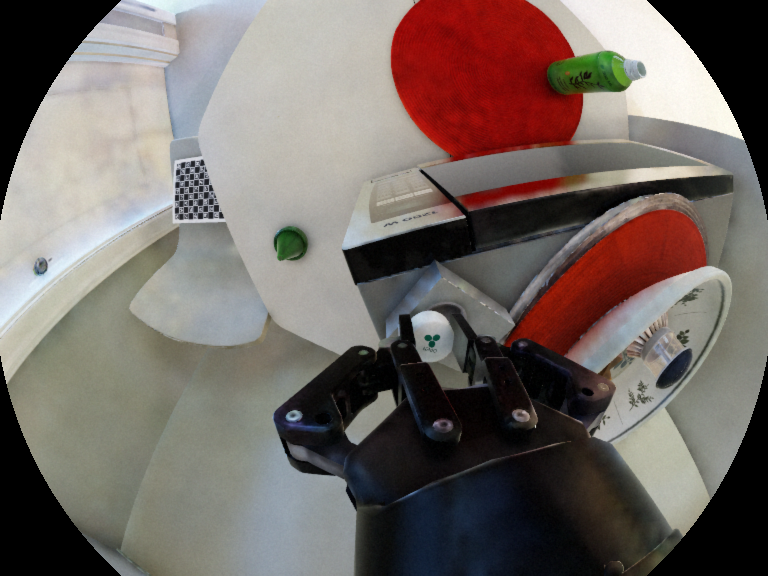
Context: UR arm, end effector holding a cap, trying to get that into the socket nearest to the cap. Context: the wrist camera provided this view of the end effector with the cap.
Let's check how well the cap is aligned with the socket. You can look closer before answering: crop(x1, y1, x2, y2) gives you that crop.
crop(350, 270, 490, 410)
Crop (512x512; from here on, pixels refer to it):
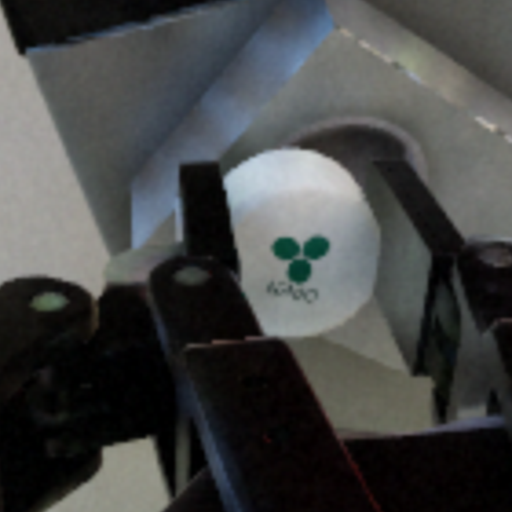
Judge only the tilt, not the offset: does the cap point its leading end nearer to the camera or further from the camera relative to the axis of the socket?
further
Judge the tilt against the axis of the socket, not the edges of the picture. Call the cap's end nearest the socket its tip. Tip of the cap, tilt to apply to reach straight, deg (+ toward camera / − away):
15°
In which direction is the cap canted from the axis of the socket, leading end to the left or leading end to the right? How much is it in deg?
4° left
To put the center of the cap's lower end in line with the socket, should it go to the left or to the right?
right
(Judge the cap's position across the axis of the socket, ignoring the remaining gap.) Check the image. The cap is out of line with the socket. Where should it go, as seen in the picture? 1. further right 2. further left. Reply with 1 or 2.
1
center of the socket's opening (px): (340,189)
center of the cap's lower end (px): (284,222)
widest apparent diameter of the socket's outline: 160 px
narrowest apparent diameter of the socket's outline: 120 px
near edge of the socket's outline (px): (326,128)
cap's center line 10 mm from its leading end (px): (293,247)
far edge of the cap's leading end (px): (303,289)
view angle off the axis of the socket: 41°
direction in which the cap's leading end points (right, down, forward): [-0.01, -0.28, 0.96]
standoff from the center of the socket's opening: 9 mm
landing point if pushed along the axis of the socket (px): (277,191)
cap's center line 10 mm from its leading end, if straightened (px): (292,259)
